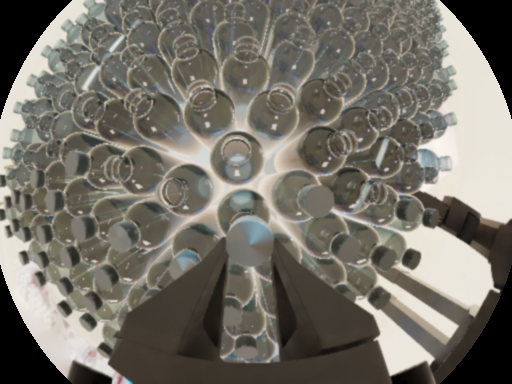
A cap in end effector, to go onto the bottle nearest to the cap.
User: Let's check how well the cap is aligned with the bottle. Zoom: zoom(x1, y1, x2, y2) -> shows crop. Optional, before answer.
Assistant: zoom(190, 170, 290, 270)
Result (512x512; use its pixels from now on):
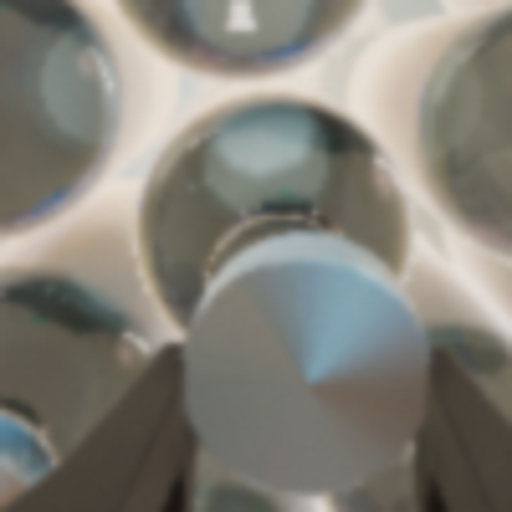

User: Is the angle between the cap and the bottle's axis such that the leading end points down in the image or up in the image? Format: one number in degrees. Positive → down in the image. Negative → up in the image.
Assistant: +1

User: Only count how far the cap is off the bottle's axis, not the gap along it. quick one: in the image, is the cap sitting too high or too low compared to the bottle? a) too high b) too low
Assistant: a

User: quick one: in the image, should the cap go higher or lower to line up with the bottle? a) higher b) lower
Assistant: b

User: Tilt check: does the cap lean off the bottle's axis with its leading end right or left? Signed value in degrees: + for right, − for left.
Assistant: +3
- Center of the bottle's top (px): (282, 301)
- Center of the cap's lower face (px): (306, 341)
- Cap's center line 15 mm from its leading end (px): (306, 378)
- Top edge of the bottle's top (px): (281, 226)
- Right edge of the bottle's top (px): (359, 300)
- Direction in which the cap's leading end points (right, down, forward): [-0.03, -0.04, 1.00]

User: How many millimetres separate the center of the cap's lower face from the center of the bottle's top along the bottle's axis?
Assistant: Can't tell exactly from nearly end-on: probably 19 to 35 mm. A look from the side would help.
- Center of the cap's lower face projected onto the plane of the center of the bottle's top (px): (295, 281)
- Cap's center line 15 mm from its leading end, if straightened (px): (313, 380)
